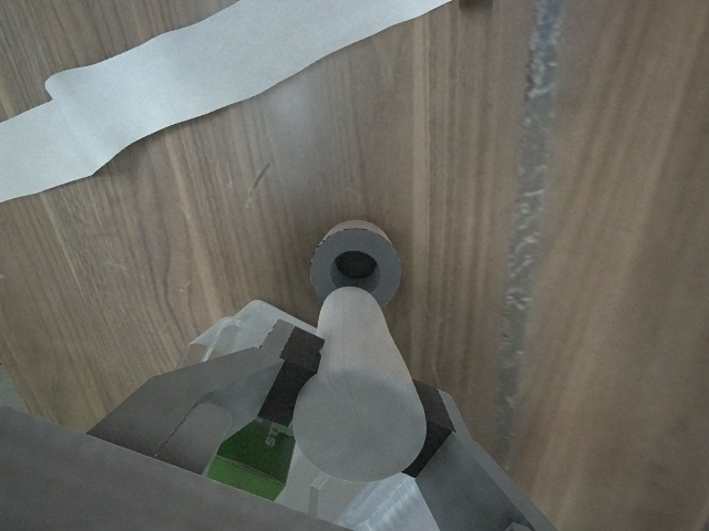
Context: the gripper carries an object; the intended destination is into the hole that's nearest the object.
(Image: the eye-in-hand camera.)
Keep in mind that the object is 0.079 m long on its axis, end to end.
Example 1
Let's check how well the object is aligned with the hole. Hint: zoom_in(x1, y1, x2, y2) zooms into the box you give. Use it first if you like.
zoom_in(100, 91, 540, 531)
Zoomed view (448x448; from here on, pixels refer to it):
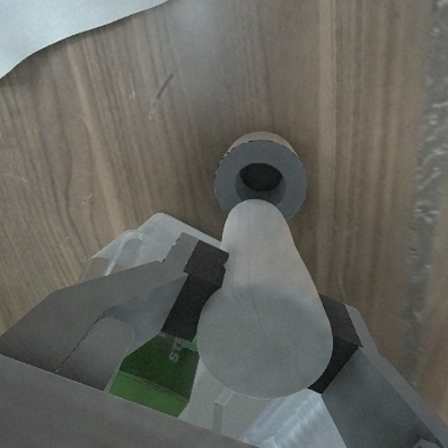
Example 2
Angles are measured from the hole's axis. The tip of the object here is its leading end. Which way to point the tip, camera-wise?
Toward the camera.
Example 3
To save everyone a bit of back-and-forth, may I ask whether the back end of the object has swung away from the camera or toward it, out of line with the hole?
Toward
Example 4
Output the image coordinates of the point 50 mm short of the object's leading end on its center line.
(260, 275)
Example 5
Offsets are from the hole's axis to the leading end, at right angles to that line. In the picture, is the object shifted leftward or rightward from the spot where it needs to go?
It's shifted leftward.
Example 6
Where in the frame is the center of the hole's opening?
(260, 186)
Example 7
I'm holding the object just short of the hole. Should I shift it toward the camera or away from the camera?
I should shift it toward the camera.
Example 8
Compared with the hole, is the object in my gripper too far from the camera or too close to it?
It's too far from the camera.
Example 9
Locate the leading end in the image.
(256, 225)
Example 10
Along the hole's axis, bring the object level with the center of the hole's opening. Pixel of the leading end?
(257, 204)
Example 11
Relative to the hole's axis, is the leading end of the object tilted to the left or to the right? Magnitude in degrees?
left, 2.7°
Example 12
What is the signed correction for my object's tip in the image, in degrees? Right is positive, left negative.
2.7°
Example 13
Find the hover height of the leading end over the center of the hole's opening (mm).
27.8 mm
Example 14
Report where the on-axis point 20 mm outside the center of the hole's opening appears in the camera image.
(260, 198)
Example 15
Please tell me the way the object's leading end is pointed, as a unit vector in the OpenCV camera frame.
[-0.04, -0.15, 0.99]
